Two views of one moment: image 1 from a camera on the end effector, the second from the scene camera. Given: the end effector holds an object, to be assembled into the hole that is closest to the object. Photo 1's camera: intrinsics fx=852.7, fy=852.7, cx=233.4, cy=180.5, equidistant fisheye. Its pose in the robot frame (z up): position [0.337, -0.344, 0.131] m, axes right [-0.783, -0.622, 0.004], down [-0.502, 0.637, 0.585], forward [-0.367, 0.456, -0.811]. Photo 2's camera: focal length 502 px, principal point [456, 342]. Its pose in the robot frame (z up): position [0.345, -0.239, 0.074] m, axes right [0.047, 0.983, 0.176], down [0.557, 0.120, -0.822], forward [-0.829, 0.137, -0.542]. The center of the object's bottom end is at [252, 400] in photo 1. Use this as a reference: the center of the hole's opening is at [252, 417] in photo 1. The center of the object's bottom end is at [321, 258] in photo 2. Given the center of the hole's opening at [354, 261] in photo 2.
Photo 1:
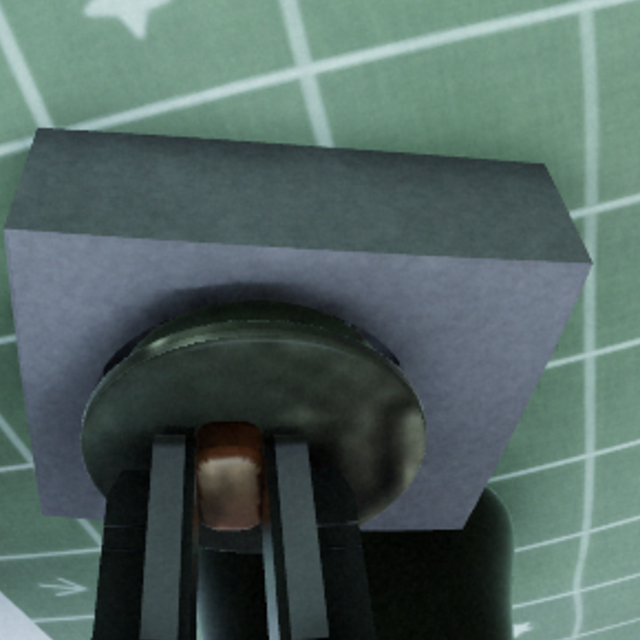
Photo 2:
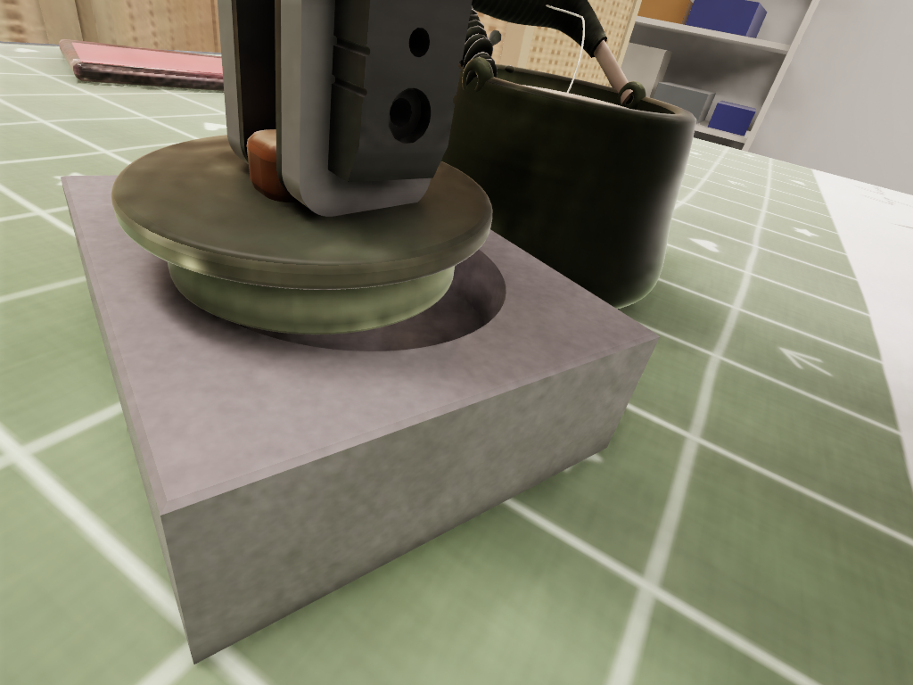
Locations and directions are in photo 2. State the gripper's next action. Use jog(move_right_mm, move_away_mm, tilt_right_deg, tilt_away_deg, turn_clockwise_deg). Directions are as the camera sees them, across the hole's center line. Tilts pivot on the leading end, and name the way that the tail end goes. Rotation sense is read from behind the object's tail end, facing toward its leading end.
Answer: jog(6.2, 3.9, 3, 2, 0)
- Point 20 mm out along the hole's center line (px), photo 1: [254, 506]
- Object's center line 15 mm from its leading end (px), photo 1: [254, 464]
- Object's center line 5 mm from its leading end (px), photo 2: [320, 233]
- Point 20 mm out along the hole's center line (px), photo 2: [362, 155]
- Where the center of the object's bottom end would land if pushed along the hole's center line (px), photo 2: [320, 267]
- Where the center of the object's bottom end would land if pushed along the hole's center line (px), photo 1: [252, 393]
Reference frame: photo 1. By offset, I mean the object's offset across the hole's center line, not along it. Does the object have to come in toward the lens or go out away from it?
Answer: out
